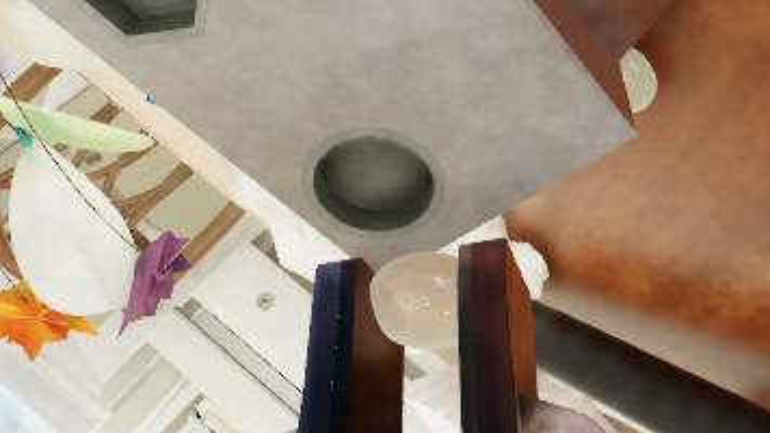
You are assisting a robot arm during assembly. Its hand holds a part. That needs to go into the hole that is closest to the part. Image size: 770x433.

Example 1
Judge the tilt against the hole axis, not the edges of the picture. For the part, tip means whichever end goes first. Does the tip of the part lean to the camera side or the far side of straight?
It leans to the camera side, by 8°.
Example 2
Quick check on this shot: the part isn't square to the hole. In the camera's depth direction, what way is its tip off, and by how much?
Toward the camera, 8°
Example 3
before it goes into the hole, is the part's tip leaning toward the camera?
yes
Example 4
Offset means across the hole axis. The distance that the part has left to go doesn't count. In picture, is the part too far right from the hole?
Yes
